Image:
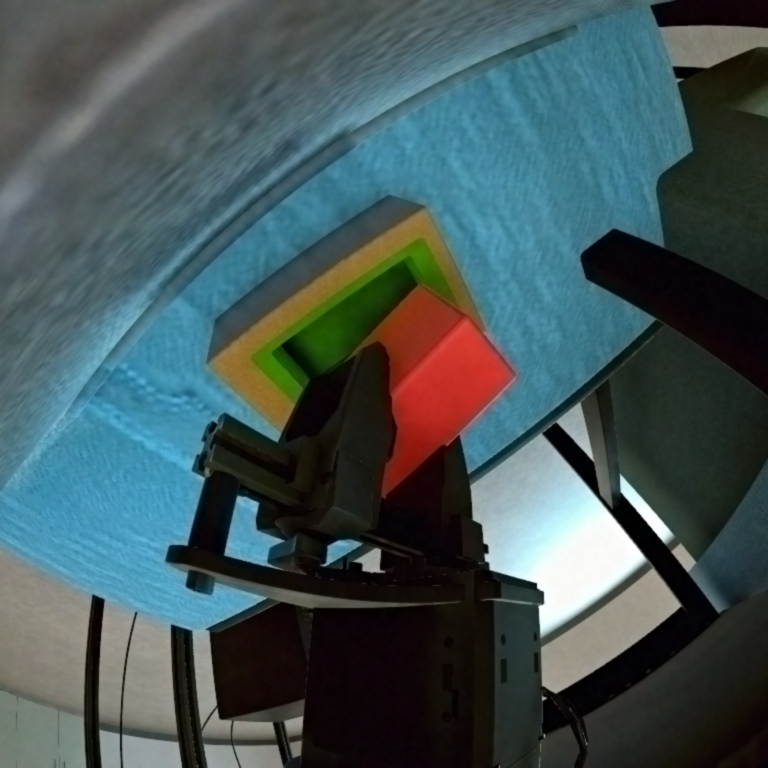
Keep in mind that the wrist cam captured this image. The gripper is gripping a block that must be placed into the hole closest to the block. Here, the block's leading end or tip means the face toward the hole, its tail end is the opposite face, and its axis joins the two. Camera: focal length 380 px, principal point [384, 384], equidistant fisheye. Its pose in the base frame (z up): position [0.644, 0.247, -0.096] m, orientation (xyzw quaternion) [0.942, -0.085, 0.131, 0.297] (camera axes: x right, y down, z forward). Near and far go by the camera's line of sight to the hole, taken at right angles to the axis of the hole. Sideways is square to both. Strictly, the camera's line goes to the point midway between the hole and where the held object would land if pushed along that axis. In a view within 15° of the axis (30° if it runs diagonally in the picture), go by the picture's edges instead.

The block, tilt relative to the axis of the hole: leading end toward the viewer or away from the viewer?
Away
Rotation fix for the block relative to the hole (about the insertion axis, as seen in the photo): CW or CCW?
CW
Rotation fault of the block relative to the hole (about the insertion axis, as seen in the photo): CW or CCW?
CCW
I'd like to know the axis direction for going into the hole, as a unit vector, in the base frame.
[0.00, 0.00, -1.00]
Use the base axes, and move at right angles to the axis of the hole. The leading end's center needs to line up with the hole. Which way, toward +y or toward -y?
+y
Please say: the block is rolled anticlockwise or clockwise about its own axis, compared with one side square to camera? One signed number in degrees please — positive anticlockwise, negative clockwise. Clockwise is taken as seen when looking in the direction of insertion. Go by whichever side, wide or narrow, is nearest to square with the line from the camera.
14
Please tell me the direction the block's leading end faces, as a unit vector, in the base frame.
[-0.03, -0.04, -1.00]
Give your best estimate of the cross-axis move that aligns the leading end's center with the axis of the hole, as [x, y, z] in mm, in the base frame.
[-2.4, 6.8, 0.0]
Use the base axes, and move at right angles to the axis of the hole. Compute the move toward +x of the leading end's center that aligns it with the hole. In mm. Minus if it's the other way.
-2.4
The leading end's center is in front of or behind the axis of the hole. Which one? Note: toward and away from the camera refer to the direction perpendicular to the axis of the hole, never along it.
Behind
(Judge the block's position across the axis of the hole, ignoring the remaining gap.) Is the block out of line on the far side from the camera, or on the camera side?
On the far side from the camera, 7.2 mm.
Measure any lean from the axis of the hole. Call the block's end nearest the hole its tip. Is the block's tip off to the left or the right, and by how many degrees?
The left, 2°
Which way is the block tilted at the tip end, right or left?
Left
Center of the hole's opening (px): [360, 333]
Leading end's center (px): [384, 374]
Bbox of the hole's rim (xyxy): [270, 254, 445, 404]
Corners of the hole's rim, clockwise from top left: [270, 353], [410, 254], [445, 317], [318, 404]
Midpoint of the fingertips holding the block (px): [390, 398]
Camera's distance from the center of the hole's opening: 14.0 cm
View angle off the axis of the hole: 30°
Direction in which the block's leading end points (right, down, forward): [-0.32, -0.50, 0.81]
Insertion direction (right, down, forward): [-0.30, -0.54, 0.79]
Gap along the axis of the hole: 19.3 mm
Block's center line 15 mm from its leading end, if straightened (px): [398, 399]
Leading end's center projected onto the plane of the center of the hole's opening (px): [369, 347]
